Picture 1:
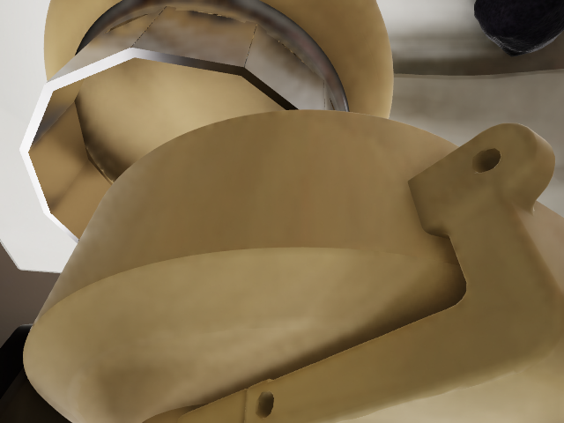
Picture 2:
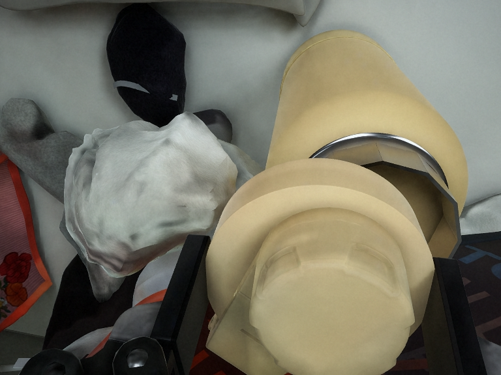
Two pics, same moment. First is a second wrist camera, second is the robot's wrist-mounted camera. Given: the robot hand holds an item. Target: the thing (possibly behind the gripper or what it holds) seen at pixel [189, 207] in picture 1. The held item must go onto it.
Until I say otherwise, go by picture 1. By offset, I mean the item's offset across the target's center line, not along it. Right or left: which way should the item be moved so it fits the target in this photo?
left
